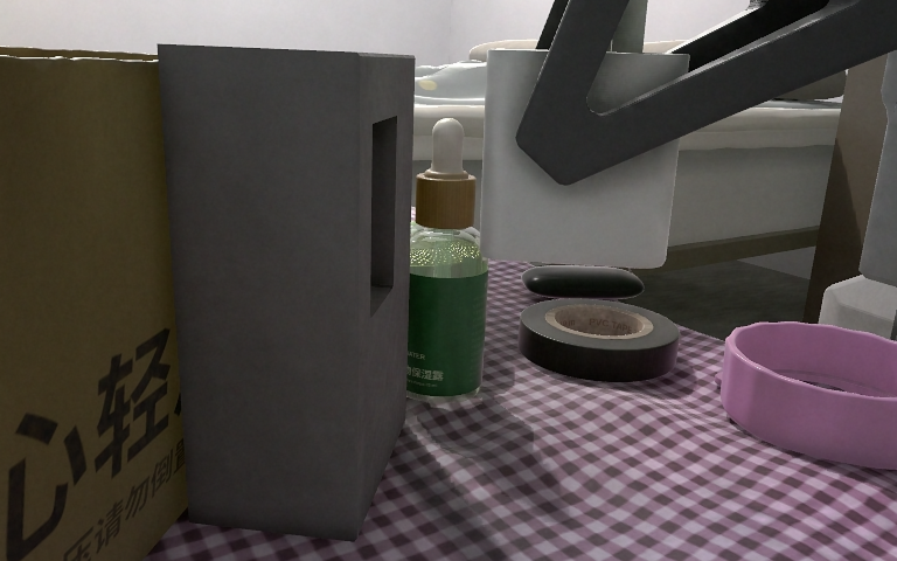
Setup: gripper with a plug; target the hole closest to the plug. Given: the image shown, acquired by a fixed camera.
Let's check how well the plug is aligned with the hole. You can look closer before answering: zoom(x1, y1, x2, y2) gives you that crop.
zoom(220, 0, 730, 510)
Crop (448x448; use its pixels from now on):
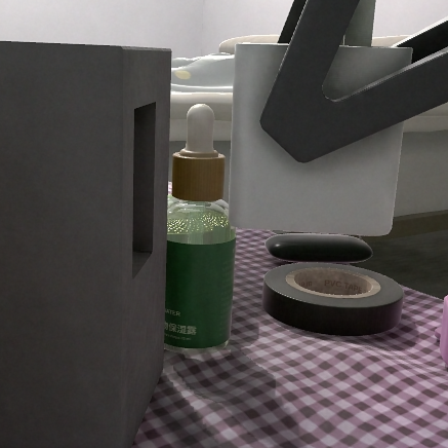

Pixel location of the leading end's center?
[233, 132]

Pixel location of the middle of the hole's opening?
[144, 188]

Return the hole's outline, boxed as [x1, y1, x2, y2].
[132, 101, 155, 281]

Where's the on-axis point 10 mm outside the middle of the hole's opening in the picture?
[180, 190]

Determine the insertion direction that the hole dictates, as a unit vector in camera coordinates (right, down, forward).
[-0.99, -0.08, 0.11]

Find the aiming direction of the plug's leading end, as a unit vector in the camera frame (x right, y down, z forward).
[-0.99, -0.06, 0.10]

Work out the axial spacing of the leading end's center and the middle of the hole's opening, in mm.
24

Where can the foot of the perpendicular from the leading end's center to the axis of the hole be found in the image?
[231, 194]

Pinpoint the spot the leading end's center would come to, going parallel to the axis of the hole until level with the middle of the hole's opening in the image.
[139, 127]

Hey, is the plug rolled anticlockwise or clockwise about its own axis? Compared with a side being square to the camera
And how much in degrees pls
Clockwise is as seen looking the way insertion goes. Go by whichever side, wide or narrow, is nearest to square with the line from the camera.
8° anticlockwise

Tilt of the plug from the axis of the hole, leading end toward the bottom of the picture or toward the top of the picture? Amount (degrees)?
1° down

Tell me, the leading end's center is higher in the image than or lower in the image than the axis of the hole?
higher

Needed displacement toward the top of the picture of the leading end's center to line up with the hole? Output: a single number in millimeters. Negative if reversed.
-16

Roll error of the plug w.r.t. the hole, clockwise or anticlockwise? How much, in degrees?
1° anticlockwise

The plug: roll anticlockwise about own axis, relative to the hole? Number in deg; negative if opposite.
1

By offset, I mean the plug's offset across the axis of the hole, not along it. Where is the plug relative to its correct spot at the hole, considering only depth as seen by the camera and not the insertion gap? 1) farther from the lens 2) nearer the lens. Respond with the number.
2

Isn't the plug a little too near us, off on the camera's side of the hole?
Yes

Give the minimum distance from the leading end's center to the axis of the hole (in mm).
19
